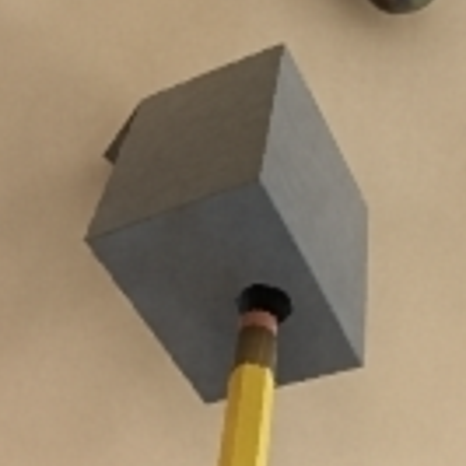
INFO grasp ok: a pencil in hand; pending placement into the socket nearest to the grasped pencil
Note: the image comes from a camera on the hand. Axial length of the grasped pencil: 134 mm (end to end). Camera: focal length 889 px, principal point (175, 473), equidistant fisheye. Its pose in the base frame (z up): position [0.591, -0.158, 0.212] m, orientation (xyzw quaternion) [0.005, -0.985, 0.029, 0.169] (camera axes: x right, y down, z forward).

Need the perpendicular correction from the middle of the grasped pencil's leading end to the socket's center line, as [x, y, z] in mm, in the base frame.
[-0.1, -1.0, 1.8]
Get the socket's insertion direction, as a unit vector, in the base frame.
[-0.34, -0.82, -0.46]
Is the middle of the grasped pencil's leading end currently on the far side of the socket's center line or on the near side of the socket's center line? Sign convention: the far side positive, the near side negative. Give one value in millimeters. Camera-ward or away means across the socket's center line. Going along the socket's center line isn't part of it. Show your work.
Leading end at (258, 322), socket at (264, 305)
Gap along the axis ≈ 2.8 mm
Pushed straight in, it lands at (259, 312)
Its miss has a component of 7.8 px to the far side
Scale that way ≈ 3.92 px/mm
Offset = 7.8 / 3.92 = 2.0 mm
Answer: +2.0
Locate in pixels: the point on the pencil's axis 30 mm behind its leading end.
(243, 449)
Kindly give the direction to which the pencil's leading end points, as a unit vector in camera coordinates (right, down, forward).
[0.14, -0.80, 0.58]
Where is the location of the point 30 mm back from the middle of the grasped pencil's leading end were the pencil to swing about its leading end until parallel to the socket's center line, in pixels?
(238, 446)
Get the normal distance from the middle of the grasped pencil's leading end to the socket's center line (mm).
2.1 mm
